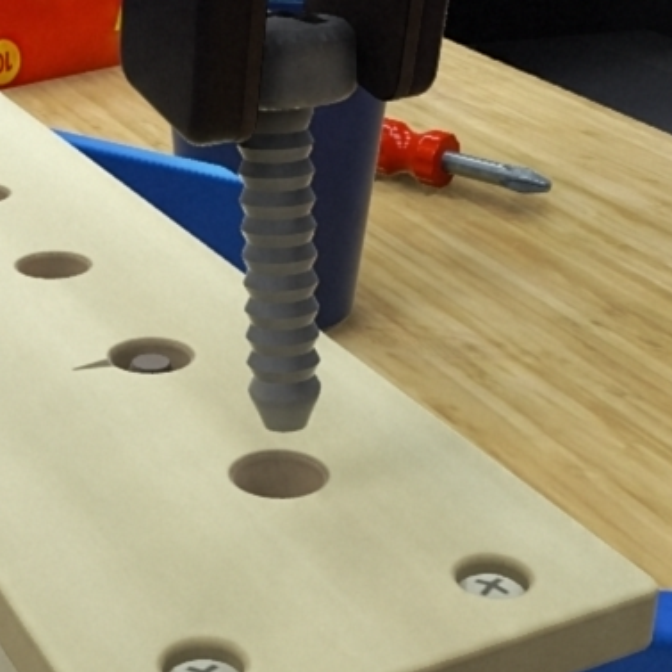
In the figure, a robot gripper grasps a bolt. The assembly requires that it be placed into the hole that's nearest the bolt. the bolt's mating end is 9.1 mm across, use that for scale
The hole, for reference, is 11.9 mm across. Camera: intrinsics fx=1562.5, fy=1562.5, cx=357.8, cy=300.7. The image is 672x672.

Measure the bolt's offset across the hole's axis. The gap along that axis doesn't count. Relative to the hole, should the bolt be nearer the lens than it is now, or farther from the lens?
Farther

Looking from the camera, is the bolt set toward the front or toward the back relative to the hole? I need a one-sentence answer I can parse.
It is set toward the front.

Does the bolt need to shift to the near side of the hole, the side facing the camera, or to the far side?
far

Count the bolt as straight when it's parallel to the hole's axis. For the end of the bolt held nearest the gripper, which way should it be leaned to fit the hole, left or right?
right

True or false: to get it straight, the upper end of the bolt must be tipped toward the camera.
True

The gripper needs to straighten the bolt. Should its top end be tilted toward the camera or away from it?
toward

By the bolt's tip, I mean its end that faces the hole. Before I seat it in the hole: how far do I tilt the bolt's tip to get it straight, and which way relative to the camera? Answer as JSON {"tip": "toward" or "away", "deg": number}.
{"tip": "away", "deg": 6}

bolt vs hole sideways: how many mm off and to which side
0.7 mm, right
